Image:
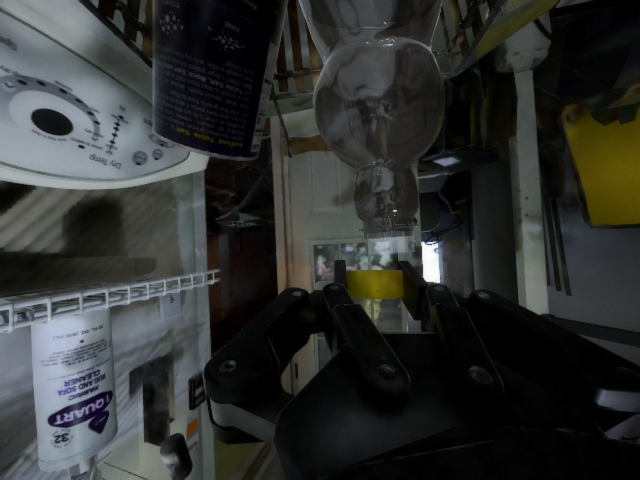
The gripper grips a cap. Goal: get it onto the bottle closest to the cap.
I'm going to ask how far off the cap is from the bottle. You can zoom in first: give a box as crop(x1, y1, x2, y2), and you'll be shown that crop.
crop(310, 200, 460, 350)
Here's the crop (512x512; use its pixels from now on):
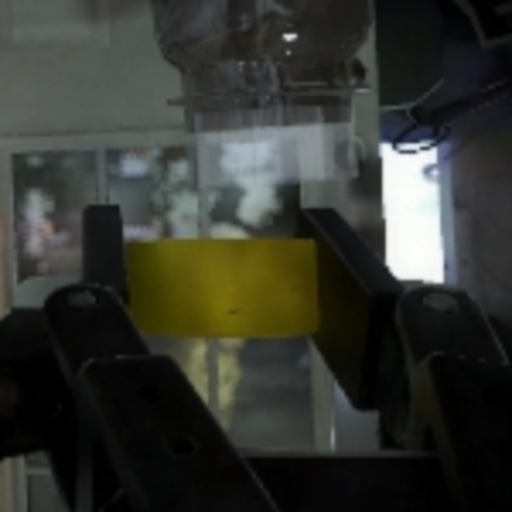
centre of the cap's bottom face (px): [217, 241]
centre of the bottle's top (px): [270, 182]
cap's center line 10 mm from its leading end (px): [219, 296]
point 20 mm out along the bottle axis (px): [277, 295]
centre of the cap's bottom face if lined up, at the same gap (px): [273, 243]
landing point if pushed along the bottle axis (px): [214, 184]
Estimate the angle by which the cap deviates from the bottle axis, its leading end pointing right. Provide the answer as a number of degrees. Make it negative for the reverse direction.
0.8
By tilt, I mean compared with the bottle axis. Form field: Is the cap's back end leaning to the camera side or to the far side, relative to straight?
The back end leans 8.0° to the camera side.
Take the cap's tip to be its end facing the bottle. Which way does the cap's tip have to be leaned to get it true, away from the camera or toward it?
Toward
